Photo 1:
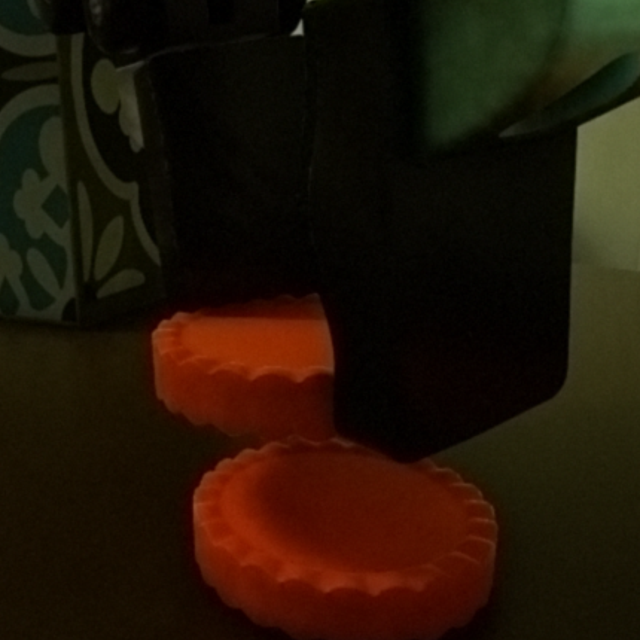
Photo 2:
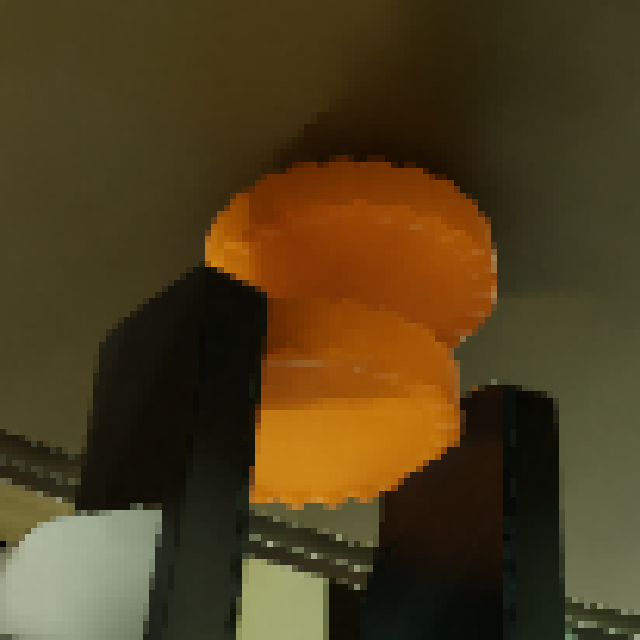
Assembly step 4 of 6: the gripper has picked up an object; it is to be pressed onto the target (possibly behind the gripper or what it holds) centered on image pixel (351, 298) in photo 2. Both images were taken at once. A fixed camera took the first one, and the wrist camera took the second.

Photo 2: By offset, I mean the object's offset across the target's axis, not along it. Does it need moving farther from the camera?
Yes.
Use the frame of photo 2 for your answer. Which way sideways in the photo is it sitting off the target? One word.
left
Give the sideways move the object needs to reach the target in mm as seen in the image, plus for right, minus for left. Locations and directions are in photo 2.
+5.4 mm
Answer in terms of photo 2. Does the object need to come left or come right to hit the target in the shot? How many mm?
Right, 5.4 mm
